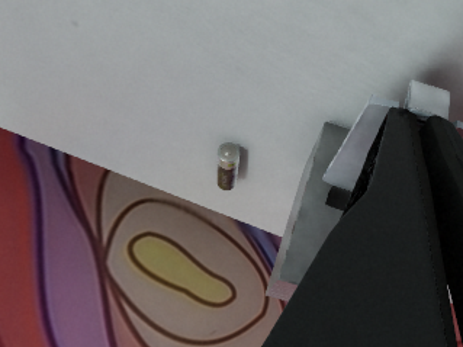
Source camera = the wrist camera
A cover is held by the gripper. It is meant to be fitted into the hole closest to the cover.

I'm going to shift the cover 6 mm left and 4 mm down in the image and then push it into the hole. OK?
No. That move goes the wrong way. Tilt the cover's tail end 4° up in the image, pivoting on its leading end. Roll it 3° clockwise, as seen from its tail end. Shift the cover 6 mm right and 4 mm down in the image. Then push it straight in.
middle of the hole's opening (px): (366, 207)
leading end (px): (356, 189)
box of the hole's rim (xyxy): [324, 185, 406, 230]
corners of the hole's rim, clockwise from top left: (330, 185), (406, 209), (402, 230), (324, 205)
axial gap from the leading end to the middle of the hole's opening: 6 mm
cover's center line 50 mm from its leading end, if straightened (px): (413, 122)
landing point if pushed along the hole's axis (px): (351, 195)
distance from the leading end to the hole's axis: 7 mm
